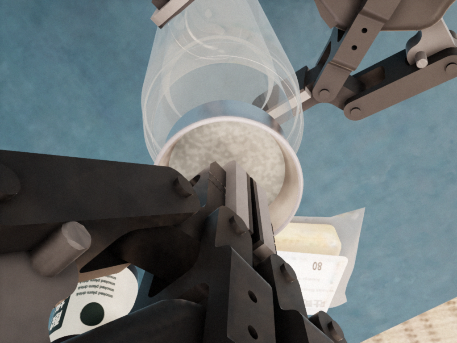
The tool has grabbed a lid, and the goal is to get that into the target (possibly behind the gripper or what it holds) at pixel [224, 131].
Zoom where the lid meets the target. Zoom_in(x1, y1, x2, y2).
zoom_in(90, 0, 360, 270)
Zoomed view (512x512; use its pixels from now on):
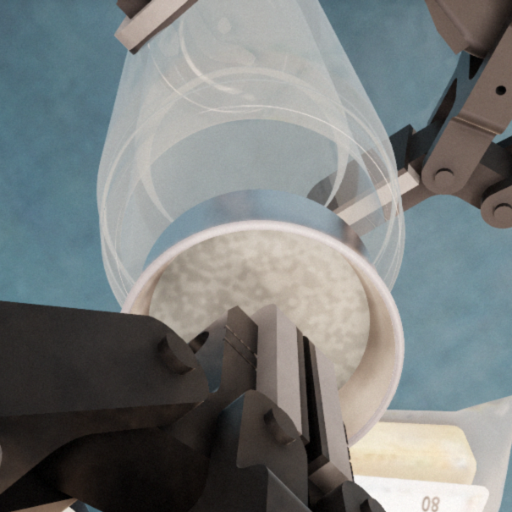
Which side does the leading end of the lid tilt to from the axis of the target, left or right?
right
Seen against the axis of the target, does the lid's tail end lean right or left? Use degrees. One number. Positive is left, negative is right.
2.9
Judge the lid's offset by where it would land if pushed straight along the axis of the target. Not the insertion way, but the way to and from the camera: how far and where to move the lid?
6.9 mm closer to the camera
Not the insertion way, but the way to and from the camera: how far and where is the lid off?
6.9 mm too far from the camera
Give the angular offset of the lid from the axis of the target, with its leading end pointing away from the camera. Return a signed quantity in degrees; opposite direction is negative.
4.3
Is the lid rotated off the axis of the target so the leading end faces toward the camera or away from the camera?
away
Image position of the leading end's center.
(259, 304)
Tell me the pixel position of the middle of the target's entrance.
(254, 249)
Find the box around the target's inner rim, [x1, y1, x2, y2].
[120, 120, 386, 361]
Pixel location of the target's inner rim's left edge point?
(120, 267)
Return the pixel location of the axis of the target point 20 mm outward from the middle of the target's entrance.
(260, 297)
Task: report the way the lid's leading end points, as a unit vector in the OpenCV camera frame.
[-0.01, -0.45, 0.89]
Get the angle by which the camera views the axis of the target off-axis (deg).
26.2°
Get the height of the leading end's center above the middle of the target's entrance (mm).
10.3 mm
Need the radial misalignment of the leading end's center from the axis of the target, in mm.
6.9 mm
